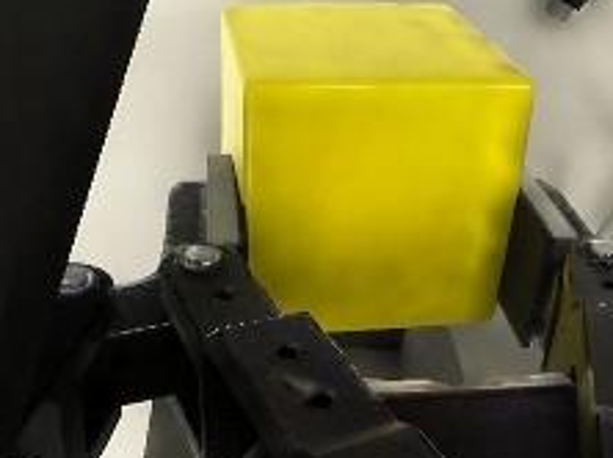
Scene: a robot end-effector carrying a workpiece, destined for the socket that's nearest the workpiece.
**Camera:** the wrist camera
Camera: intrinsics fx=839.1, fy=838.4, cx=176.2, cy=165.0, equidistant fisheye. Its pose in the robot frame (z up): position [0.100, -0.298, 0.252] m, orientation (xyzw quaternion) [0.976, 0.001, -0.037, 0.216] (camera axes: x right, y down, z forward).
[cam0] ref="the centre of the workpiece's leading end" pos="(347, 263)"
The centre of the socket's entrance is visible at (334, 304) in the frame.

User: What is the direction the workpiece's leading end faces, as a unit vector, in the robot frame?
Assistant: [0.01, -1.00, -0.02]
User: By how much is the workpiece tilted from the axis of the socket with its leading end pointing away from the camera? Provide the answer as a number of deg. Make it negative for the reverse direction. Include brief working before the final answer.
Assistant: Leading end at (347, 263)
30 mm back along its center line: (358, 133)
If it were straight, that would be at (375, 133)
The difference has a component of 2.3 px nearer to the camera
At about 1.85 px/mm, that's 2.3 / 1.85 = 1.2 mm
Its back end leans asin(1.2 / 30) = 2° that way, so its leading end points further from the camera
Answer: 2
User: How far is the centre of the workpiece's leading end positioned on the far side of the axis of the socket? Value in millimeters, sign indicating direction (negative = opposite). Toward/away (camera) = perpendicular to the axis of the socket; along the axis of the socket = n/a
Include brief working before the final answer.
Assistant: Leading end at (347, 263), socket at (334, 304)
Gap along the axis ≈ 12.9 mm
Pushed straight in, it lands at (335, 313)
Its miss has a component of 8.6 px nearer to the camera
Scale that way ≈ 2.49 px/mm
Offset = 8.6 / 2.49 = 3.5 mm
Answer: -3.5
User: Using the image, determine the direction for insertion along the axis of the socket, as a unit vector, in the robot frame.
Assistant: [-0.11, -0.99, 0.00]
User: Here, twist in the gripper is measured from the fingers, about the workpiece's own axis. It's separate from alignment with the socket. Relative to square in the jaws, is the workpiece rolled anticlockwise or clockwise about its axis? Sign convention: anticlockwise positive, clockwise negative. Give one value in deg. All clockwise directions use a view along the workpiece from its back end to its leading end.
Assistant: 3
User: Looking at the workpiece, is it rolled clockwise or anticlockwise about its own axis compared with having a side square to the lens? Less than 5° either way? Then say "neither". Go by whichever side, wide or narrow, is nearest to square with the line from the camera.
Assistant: anticlockwise
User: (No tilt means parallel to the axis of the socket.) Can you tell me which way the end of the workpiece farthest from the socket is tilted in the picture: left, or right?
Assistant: Left
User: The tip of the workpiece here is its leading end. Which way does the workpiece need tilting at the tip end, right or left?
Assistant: Left
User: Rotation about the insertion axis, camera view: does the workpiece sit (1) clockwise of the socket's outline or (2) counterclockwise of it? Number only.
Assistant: 2
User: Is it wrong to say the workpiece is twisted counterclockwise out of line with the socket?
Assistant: No
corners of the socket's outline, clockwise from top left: (223, 235), (425, 258), (467, 385), (216, 363)
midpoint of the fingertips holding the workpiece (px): (358, 190)
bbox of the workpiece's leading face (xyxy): [221, 204, 495, 340]
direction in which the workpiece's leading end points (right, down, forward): [0.02, 0.90, 0.44]
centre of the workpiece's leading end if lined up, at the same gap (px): (346, 255)
